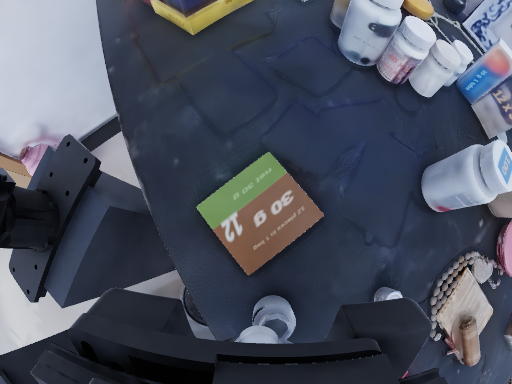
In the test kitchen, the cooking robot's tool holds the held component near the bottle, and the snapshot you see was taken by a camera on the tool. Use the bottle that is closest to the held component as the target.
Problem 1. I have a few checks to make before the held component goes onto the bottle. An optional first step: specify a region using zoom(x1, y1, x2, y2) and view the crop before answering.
zoom(230, 284, 330, 384)
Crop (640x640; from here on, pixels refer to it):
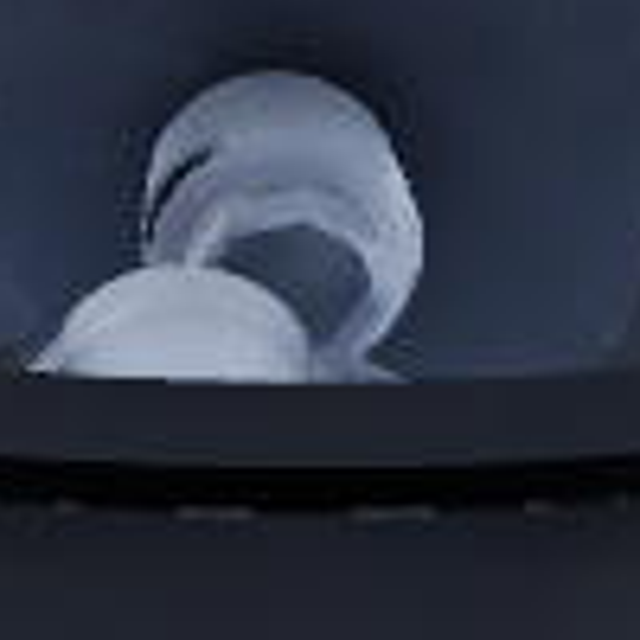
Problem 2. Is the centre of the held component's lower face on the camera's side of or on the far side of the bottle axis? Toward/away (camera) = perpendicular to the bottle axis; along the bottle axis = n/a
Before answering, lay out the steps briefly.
Leading end at (182,371), bottle at (289,301)
Gap along the axis ≈ 2.6 mm
Pushed straight on, it lands at (182,361)
Its miss has a component of 50.9 px away from the camera
Scale that way ≈ 8.26 px/mm
Offset = 50.9 / 8.26 = 6.2 mm
Answer: Far side
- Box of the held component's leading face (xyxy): [53, 260, 312, 473]
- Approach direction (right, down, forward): [0.01, 0.18, 0.98]
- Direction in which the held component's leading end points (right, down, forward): [0.03, 0.11, 0.99]
